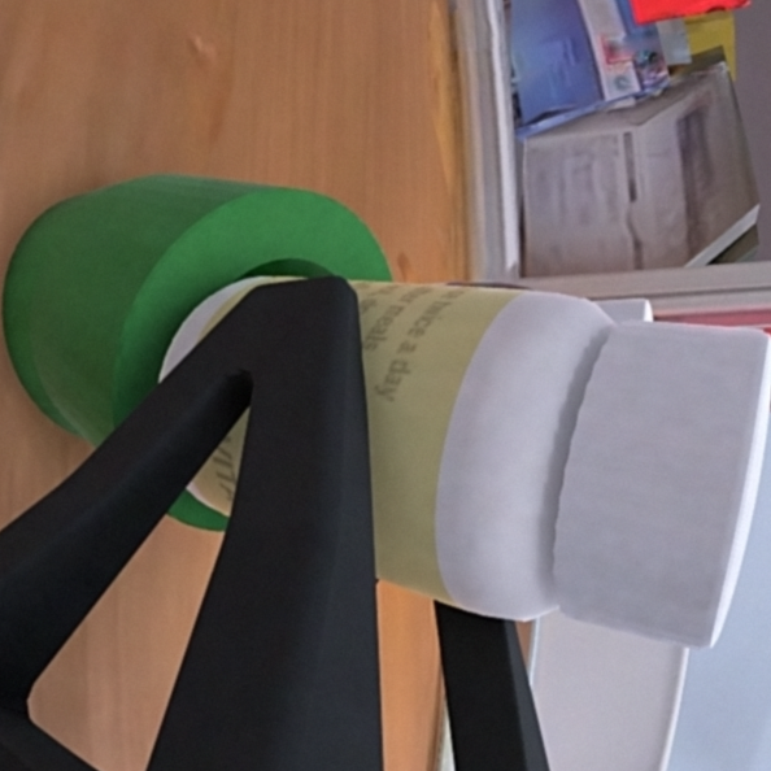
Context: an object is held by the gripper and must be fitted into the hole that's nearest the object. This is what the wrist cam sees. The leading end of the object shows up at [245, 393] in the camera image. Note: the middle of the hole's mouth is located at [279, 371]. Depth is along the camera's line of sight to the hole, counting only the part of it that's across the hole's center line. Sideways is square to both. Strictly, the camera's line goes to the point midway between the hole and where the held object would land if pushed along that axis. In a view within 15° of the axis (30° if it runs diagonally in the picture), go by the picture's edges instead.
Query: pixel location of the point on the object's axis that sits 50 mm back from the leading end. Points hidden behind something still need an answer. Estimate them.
[538, 457]
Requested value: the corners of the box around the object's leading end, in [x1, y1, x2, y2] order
[151, 281, 320, 501]
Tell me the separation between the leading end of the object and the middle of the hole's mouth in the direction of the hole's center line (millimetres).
4.1 mm
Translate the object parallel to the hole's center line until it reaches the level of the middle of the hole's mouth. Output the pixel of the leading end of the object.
[230, 385]
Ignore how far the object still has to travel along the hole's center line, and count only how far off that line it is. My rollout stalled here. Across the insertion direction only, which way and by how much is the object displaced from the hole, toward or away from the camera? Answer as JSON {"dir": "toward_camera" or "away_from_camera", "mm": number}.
{"dir": "toward_camera", "mm": 8.5}
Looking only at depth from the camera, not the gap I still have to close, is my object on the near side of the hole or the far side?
It's on the near side.
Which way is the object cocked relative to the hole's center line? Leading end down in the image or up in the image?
Down
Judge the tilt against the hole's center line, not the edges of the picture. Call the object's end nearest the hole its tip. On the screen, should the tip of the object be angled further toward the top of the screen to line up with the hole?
Yes
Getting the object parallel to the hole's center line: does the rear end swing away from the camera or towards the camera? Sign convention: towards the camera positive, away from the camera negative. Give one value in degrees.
1
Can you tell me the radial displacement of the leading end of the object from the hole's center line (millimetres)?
10.4 mm
